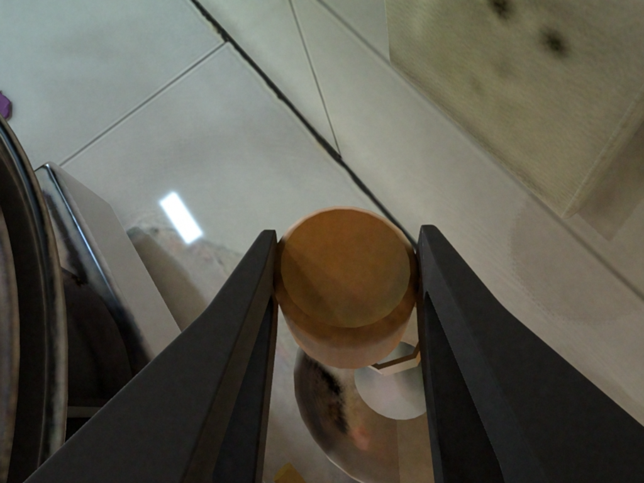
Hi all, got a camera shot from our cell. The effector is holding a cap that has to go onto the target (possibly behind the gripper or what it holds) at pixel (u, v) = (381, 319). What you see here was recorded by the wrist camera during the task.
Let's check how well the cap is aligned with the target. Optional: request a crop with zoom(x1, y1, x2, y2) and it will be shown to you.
zoom(270, 200, 510, 440)
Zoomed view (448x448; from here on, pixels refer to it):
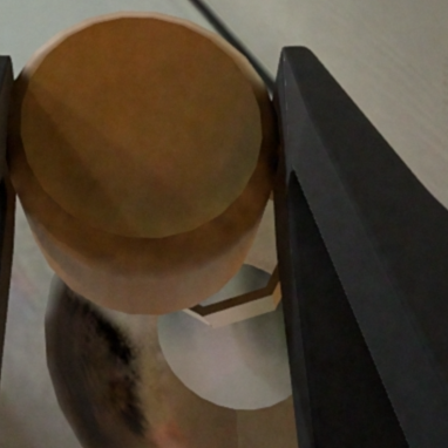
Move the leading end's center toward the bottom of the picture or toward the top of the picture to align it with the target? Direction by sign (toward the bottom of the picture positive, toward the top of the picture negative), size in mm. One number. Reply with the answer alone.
1.6
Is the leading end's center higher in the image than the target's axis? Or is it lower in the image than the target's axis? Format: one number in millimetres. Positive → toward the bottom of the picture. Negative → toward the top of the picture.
-1.6
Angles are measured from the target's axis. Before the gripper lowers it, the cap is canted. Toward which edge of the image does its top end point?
Right
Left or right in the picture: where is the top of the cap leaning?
Right
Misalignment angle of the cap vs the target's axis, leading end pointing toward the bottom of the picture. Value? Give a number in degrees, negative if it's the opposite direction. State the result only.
7.0
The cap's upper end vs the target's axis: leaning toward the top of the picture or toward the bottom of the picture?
Up
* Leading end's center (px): [142, 199]
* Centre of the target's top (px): [208, 221]
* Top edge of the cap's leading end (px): [139, 94]
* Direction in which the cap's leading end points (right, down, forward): [0.00, 0.44, 0.90]
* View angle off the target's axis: 11.0°
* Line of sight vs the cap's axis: 18.9°
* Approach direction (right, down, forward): [0.19, 0.32, 0.93]
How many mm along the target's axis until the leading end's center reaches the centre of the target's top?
Can't tell exactly from nearly end-on: roughly 7 to 22 mm. A look from the side would help.
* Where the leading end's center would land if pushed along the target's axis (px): [153, 214]
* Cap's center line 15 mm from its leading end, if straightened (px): [125, 176]
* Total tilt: 13.4°
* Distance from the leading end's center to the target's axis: 8.9 mm
